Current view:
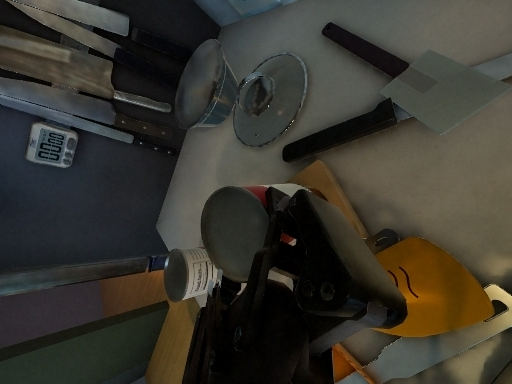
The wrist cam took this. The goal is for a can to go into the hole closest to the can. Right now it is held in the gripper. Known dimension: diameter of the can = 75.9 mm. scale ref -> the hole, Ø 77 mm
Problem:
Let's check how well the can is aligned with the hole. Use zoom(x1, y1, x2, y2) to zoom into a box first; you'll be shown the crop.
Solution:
zoom(180, 130, 360, 310)
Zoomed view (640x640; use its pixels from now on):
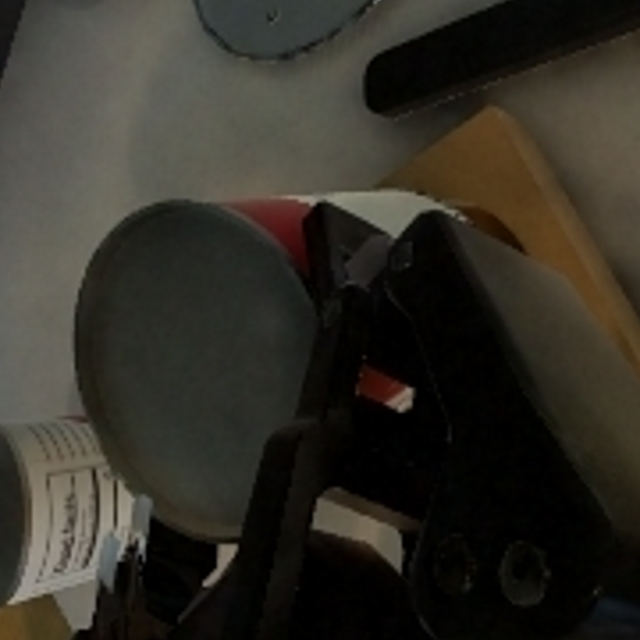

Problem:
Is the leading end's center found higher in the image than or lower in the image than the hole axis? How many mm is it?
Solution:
Higher, 2.2 mm

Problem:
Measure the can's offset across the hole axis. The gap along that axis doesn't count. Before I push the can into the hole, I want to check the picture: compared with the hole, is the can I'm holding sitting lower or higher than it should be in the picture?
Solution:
higher

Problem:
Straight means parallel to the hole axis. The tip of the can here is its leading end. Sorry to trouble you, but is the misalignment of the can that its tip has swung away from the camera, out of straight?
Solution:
Yes

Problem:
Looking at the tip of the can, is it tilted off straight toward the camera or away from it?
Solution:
Away

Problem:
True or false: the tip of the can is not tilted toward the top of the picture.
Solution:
False

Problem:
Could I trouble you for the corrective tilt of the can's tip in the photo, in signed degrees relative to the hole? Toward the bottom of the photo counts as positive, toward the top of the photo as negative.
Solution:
+11°

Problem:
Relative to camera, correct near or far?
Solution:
Near
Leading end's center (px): [395, 293]
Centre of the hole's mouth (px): [433, 302]
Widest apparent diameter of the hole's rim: 213 px
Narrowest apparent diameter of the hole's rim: 192 px
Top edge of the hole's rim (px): [439, 198]
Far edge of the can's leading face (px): [305, 288]
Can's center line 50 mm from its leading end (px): [324, 319]
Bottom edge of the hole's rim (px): [426, 410]
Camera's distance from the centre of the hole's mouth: 25.2 cm
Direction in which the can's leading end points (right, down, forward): [0.57, -0.07, 0.82]

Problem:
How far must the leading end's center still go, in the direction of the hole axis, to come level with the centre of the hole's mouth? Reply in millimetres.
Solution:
Unclear at this size: probably 4 to 30 mm. A closer look would help.
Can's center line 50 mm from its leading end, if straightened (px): [308, 285]
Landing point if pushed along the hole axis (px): [414, 295]
